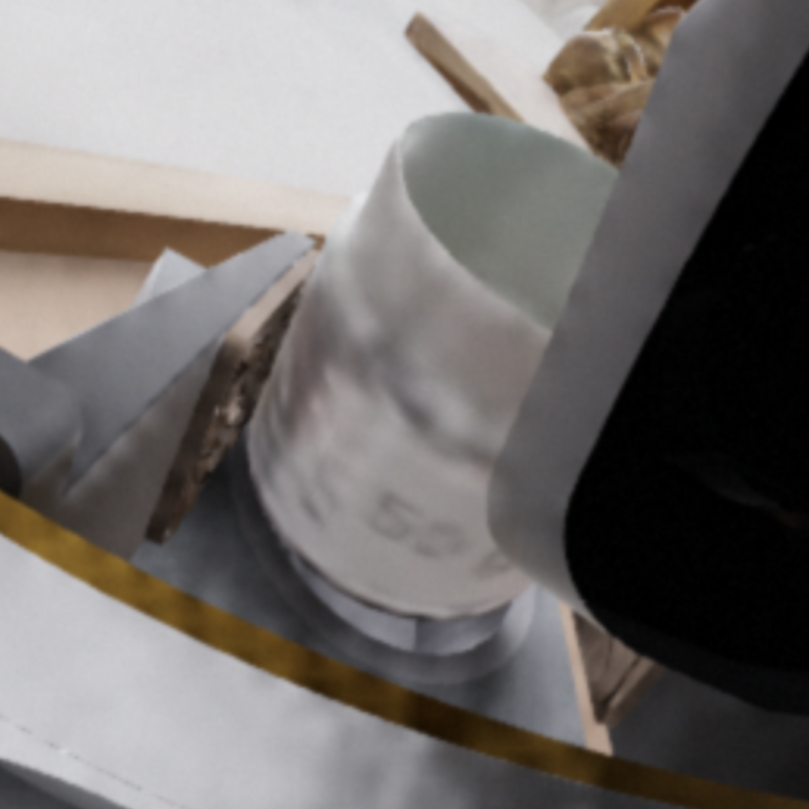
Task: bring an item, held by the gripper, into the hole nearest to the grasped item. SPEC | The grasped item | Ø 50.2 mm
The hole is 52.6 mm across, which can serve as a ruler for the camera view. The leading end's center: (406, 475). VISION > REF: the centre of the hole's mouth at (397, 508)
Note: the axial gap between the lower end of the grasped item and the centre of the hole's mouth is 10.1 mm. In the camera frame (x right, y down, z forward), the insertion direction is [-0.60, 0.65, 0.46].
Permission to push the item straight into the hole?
Not yet. Tilt the item's tail end 8.8° toward the bottom of the picture and 11.6° further from the camera, pivoting on its leading end. Shift the item 3.1 mm toward the bottom of the picture and 5.3 mm further from the camera. Then push it straight in.

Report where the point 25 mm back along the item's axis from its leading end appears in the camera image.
(479, 370)

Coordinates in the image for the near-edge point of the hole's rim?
(308, 586)

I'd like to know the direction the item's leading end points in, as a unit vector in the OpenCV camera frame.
[-0.39, 0.70, 0.59]

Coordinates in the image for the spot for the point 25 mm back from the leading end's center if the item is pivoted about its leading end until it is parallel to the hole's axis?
(515, 377)

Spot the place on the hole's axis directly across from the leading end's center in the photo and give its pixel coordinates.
(435, 476)

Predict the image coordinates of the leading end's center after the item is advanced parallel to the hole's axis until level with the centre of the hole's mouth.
(369, 507)

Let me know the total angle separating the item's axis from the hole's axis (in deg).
14.5
